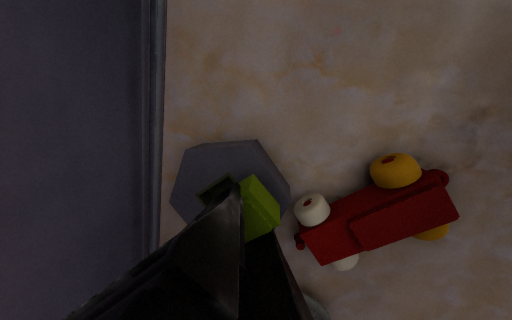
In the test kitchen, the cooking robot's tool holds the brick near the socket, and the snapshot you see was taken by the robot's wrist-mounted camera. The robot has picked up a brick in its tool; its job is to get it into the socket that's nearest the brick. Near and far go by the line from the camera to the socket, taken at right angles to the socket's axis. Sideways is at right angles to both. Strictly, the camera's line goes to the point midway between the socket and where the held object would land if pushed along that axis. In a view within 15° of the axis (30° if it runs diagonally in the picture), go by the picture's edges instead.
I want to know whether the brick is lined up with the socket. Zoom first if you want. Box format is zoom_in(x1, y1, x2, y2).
zoom_in(170, 110, 340, 280)
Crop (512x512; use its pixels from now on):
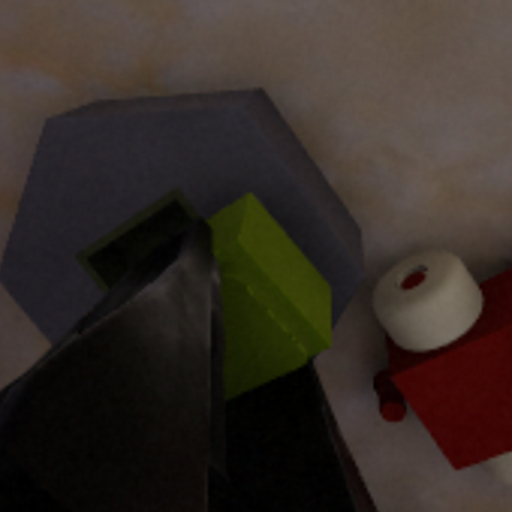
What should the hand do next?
Swing the brick's rear end 7 degrees left and 7 degrees to the near side, pivoting on its leading end. Move the brick 15.2 mm left and 16.1 mm to the far side. Then guide it straight in.
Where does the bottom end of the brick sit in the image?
[239, 270]
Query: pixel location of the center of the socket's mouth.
[166, 278]
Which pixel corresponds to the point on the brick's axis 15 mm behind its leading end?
[229, 314]
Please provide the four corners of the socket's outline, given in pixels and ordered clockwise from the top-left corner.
[85, 258], [176, 198], [251, 298], [157, 350]
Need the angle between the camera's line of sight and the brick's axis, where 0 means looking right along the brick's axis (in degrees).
39
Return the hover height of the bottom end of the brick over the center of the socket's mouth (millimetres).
5.6
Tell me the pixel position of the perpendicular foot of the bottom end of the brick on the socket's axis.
[159, 289]
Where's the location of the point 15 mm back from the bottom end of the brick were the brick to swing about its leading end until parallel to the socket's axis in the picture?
[225, 304]
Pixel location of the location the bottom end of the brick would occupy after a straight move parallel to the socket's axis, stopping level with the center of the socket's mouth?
[244, 259]
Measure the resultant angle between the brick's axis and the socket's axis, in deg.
10
